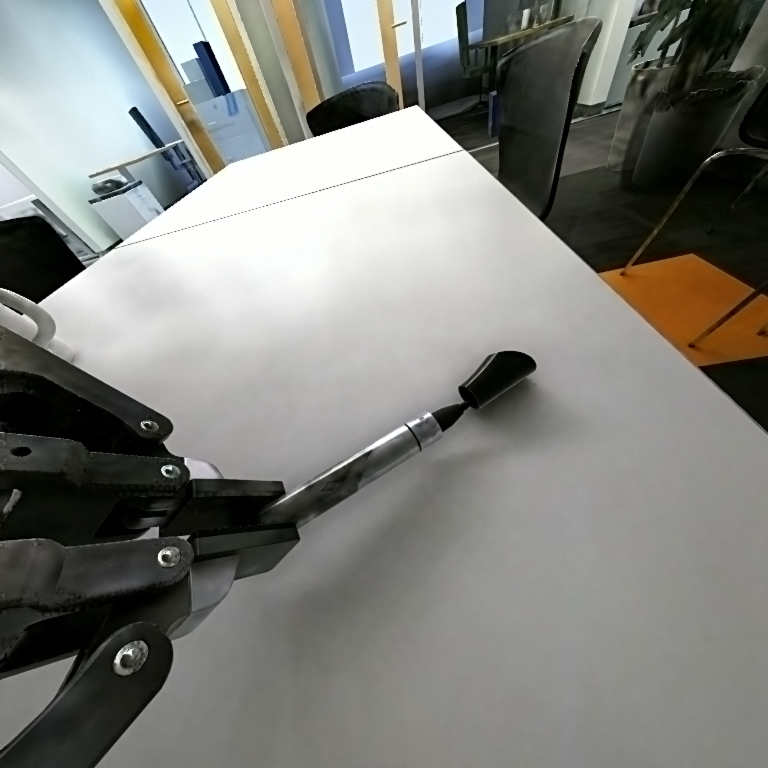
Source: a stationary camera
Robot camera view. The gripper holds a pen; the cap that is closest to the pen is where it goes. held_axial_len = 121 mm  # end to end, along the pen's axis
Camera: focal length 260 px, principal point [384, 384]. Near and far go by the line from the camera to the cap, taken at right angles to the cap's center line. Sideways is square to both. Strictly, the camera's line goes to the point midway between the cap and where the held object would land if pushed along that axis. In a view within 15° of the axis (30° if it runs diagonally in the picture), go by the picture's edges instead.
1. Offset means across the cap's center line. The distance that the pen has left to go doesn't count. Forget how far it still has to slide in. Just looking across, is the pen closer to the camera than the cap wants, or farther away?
closer

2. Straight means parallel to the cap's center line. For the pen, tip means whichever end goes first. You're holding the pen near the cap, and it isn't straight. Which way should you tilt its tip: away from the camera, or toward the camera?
toward

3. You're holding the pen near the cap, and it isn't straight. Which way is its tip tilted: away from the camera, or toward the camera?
away

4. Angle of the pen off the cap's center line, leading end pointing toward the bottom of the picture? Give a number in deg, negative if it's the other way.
4.8

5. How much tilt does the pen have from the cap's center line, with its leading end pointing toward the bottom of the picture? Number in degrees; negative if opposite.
4.8

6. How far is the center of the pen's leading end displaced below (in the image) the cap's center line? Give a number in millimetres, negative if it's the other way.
2

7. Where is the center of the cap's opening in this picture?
[468, 397]

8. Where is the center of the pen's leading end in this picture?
[469, 402]

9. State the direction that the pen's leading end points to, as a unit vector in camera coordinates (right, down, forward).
[0.86, -0.45, 0.25]

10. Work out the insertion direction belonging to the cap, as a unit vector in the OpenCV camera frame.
[0.81, -0.55, 0.19]

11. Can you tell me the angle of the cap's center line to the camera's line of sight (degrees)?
66.2 deg

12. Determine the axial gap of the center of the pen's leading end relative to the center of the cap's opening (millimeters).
3 mm

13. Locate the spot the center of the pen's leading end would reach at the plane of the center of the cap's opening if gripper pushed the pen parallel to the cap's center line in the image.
[473, 399]

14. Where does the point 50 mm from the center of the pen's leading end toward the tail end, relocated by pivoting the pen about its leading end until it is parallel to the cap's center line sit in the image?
[391, 460]
